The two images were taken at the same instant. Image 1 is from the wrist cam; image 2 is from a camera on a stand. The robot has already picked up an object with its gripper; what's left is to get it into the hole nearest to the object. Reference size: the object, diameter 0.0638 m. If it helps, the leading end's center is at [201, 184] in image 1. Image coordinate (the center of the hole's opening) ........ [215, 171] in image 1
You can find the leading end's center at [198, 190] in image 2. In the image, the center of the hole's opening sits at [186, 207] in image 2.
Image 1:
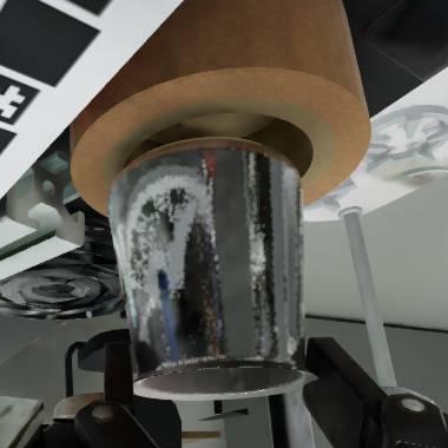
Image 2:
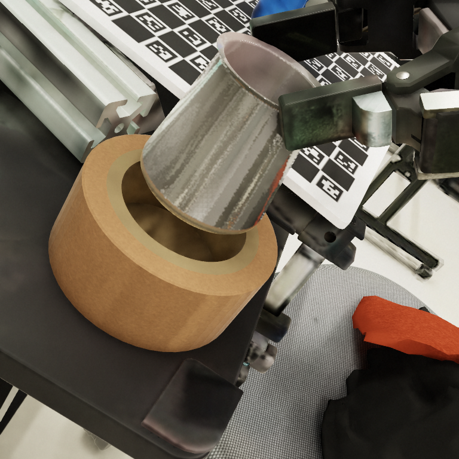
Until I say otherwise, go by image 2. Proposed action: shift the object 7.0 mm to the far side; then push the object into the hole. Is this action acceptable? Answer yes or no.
No. That move goes the wrong way. Shift the object 7.0 mm to the near side. Then slide it straight in.
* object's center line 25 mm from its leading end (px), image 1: [206, 253]
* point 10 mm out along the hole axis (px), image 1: [218, 197]
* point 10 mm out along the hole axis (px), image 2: [196, 192]
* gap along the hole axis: 6.9 mm
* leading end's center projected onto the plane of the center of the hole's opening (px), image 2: [191, 200]
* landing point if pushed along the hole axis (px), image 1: [199, 167]
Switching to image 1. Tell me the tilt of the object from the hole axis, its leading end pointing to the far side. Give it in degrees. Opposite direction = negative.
1
